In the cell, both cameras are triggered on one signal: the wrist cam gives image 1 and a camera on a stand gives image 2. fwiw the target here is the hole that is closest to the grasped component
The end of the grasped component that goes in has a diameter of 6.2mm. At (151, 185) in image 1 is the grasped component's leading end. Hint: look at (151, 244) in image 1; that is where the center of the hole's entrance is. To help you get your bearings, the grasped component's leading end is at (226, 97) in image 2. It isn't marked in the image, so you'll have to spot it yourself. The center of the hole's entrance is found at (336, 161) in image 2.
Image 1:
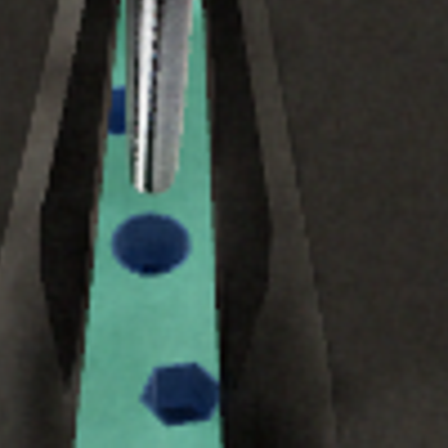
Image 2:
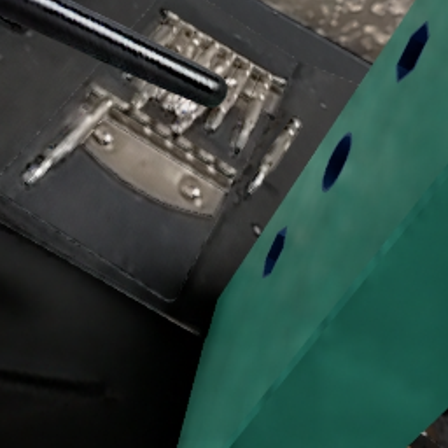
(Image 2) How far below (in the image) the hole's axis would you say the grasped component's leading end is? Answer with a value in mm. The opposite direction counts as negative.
-1.7
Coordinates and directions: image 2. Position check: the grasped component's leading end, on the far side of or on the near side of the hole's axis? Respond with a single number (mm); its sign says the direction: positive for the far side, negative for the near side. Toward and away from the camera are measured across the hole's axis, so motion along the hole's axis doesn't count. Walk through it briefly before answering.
Image 2: leading end at (226, 97), hole at (336, 161)
Image 1: leading end at (151, 185), hole at (151, 244)
Let g be the gap along the axis, d the offset away from image 2's camera, and s the offset downward in image 2
s ≈ -1.7 mm
In image 2 it looks 19.3 mm out along the axis: 0.97 g + 0.25 d = 19.3
In image 1 it looks -0.1 mm across the axis (right is positive): 0.71 d - 0.71 s = -0.1
Solving: g = 20.4 mm, d = -1.8 mm
Final answer: -1.8
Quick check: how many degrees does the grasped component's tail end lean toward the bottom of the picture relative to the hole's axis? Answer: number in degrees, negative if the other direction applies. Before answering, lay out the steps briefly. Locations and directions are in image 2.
Leading end at (226, 97)
30 mm back along its center line: (46, 13)
If it were straight, that would be at (46, 11)
The difference has a component of 1.6 px toward the bottom of the picture
At about 6.7 px/mm, that's 1.6 / 6.7 = 0.2 mm
Its tail end leans asin(0.2 / 30) = 0° that way
Final answer: 0
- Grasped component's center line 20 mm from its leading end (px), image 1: (155, 93)
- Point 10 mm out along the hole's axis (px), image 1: (152, 208)
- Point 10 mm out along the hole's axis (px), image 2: (280, 135)
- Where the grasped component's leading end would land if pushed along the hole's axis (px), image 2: (343, 153)
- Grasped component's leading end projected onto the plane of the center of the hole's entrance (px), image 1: (149, 259)
